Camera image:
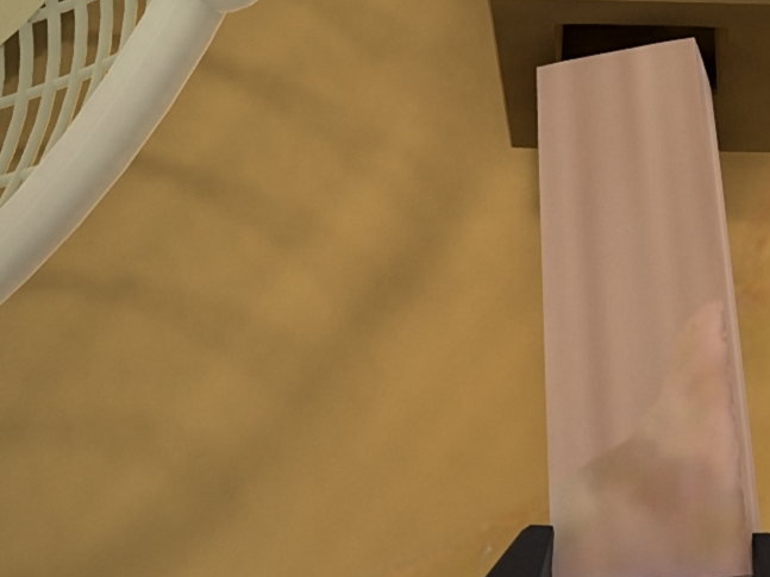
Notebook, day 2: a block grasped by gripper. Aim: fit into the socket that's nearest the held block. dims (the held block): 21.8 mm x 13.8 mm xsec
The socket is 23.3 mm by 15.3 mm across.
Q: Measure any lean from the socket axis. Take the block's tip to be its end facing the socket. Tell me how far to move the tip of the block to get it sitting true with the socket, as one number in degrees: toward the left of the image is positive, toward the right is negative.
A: -4°
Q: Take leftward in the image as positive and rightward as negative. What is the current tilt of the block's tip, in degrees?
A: 4°
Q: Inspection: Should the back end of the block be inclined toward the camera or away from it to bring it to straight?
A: The back end should be inclined 5° toward the camera.
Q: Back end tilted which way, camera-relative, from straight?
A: Away from the camera.
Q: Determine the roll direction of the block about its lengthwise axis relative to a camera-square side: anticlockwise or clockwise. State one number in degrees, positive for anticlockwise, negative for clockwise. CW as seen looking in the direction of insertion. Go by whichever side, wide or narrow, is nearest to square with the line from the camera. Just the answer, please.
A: 12
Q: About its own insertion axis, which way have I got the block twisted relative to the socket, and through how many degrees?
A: Counterclockwise, through 15 degrees.
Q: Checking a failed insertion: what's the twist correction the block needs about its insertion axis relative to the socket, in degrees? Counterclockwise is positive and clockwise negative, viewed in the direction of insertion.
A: -15°
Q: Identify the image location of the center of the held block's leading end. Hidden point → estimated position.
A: (626, 77)
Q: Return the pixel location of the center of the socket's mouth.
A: (640, 61)
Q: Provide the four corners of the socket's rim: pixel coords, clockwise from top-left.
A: (553, 22), (730, 26), (718, 96), (558, 92)
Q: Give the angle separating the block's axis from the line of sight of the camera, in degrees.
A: 57
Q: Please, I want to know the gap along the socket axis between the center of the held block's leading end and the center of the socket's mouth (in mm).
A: 2.7
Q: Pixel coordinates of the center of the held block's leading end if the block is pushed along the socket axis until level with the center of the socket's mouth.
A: (626, 61)
